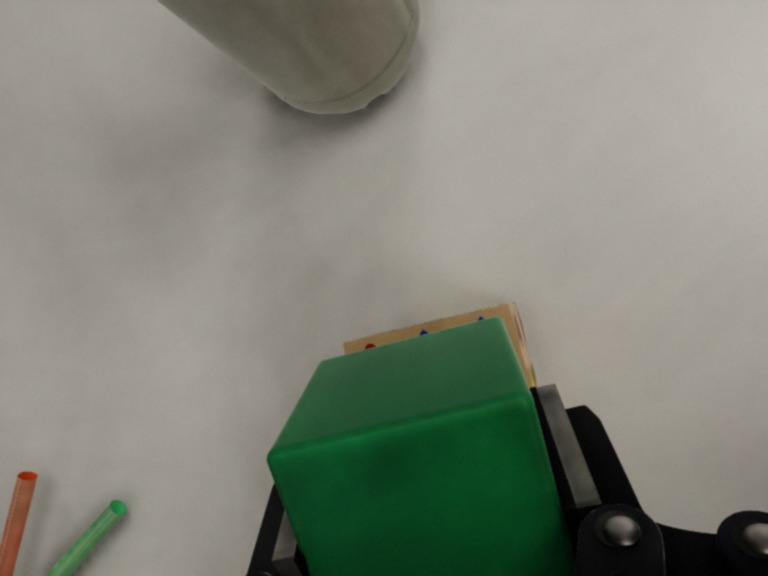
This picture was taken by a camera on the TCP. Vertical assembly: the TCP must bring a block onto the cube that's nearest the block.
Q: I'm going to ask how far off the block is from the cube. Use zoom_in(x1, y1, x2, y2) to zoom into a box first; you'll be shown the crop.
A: zoom_in(210, 186, 600, 576)
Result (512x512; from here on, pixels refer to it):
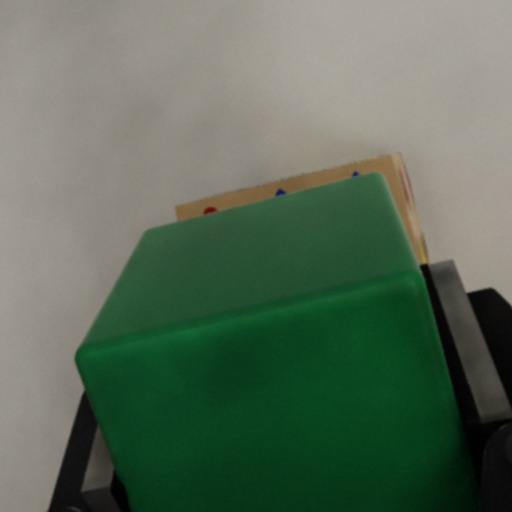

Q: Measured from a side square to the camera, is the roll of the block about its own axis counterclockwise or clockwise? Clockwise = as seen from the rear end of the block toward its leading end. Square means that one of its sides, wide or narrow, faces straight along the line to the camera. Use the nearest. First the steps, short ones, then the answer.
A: Across its leading end, its midline runs from (177, 336) to (412, 282)
Square to the camera, that would run from (172, 304) to (415, 315)
So it's rolled about 17° counterclockwise
So: counterclockwise

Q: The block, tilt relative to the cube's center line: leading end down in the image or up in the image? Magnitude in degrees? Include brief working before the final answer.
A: Leading end at (292, 309)
30 mm back along its center line: (290, 393)
If it were straight, that would be at (260, 346)
The difference has a component of 47.1 px down in the image
At about 6.07 px/mm, that's 47.1 / 6.07 = 7.8 mm
Its rear end leans asin(7.8 / 30) = 15° that way, so its leading end points up in the image
So: up, 15°

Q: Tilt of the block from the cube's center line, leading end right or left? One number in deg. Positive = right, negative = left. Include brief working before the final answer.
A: Leading end at (292, 309)
30 mm back along its center line: (290, 393)
If it were straight, that would be at (260, 346)
The difference has a component of 28.1 px right
At about 5.94 px/mm, that's 28.1 / 5.94 = 4.7 mm
Its rear end leans asin(4.7 / 30) = 9° that way, so its leading end points left
So: -9

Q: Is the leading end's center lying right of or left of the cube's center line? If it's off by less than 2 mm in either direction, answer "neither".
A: neither
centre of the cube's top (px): (306, 293)
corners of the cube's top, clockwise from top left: (171, 205), (393, 151), (456, 390), (223, 428)
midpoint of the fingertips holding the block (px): (290, 327)
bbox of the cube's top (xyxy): [171, 151, 456, 428]
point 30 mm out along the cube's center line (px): (281, 321)
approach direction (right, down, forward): [0.26, 0.03, 0.97]

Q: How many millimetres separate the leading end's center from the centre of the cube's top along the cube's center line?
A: Unclear from nearly end-on: probably 4 to 23 mm. A side view would settle it.
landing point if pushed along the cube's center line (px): (306, 293)
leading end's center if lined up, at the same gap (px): (292, 309)
